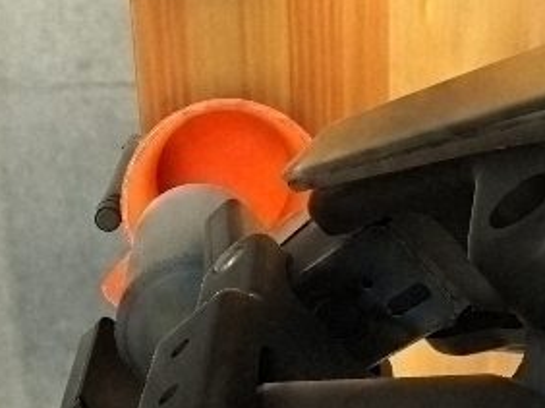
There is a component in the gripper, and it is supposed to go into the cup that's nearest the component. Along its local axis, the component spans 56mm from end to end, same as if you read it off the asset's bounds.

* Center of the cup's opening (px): [228, 207]
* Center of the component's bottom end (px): [198, 245]
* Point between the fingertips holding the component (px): [195, 304]
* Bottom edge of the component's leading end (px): [199, 306]
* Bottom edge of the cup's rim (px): [229, 301]
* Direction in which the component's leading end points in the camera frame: [-0.06, -0.34, 0.94]
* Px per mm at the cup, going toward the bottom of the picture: 3.6
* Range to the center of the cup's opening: 26.3 cm
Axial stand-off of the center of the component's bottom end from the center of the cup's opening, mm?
Can't tell exactly when looking along the axis: probably 31 to 58 mm. A side view would settle it.
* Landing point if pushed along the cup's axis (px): [197, 193]
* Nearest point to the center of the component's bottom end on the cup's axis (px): [236, 262]
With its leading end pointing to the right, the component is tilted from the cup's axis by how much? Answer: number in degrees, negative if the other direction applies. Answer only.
1
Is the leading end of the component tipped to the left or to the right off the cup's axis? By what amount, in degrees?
1 degree right
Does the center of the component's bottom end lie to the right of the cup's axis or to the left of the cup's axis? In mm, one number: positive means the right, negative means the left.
-8.3
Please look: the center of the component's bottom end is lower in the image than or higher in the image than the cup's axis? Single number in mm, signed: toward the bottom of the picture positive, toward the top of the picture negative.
-4.0
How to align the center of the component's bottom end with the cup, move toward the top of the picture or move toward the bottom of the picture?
Down
